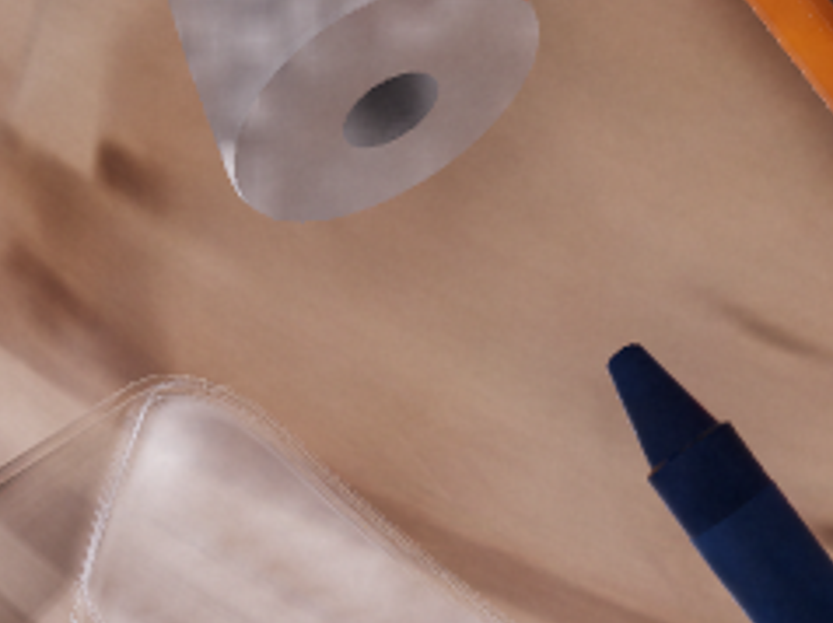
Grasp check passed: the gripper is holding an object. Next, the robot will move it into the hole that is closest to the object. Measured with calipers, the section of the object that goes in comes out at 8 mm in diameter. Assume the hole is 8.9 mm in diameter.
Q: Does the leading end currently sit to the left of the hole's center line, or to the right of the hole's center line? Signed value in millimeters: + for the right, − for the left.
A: 5.7
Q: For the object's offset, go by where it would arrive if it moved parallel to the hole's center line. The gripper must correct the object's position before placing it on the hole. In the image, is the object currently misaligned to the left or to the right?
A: To the right
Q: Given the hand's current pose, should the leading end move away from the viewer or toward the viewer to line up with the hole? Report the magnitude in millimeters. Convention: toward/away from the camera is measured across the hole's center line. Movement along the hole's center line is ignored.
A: 4.4 mm toward
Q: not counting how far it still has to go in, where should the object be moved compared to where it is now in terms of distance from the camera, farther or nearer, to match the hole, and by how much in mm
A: nearer, 4.4 mm
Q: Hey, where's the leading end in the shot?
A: (620, 352)
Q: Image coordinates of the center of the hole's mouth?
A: (391, 110)
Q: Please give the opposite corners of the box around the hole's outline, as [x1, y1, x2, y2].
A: [343, 72, 438, 148]
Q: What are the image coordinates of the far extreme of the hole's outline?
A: (405, 133)
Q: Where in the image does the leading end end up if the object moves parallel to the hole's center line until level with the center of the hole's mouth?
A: (460, 97)
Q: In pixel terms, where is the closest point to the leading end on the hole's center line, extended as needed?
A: (554, 385)
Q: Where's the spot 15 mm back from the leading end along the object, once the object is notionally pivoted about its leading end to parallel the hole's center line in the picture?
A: (732, 508)
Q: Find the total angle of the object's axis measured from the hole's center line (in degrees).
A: 2
